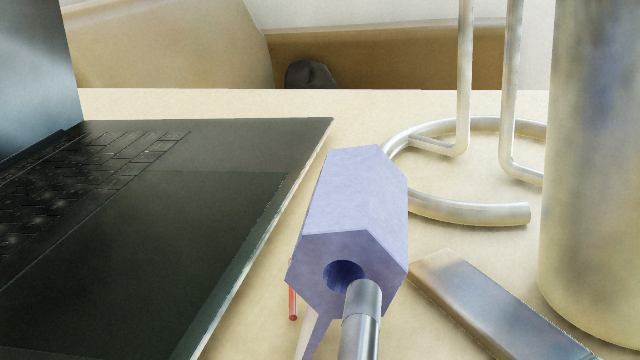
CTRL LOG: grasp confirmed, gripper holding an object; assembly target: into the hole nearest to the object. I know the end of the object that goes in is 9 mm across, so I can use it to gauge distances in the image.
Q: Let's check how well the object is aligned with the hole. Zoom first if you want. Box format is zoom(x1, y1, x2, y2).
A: zoom(280, 170, 470, 360)
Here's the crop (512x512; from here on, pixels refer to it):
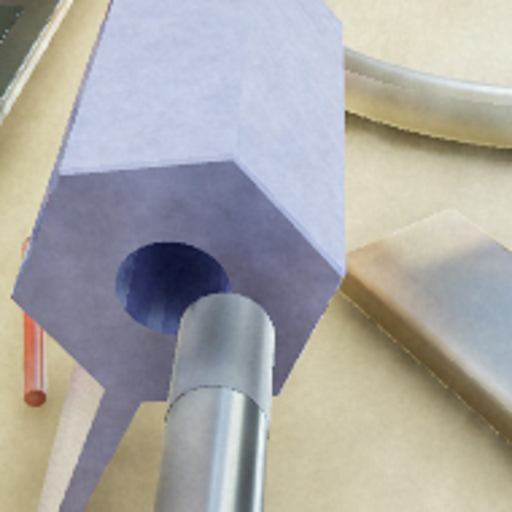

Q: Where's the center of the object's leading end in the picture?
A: [227, 326]

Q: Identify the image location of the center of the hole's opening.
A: [172, 289]

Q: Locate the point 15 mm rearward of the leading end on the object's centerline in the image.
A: [216, 426]

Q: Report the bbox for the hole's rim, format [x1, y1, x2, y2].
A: [115, 241, 231, 334]

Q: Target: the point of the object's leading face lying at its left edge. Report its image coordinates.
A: [180, 319]

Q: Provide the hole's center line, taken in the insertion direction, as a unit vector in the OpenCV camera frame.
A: [0.15, -0.46, 0.87]

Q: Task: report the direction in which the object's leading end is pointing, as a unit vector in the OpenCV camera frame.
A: [0.14, -0.38, 0.92]

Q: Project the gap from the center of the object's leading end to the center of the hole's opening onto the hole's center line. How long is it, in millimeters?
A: 7 mm

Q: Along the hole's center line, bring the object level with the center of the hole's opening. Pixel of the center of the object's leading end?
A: [231, 281]

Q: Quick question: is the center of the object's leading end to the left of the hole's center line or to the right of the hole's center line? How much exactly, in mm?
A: 6 mm right

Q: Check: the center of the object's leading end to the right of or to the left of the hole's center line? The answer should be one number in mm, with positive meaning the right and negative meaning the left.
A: 6

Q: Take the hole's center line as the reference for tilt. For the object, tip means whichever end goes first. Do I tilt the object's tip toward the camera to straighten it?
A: Yes.

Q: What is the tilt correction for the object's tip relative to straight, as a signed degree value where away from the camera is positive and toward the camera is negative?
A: -6°

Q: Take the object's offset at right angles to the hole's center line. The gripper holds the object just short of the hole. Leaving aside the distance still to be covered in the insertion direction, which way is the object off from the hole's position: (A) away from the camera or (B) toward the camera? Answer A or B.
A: B

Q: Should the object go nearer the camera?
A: No
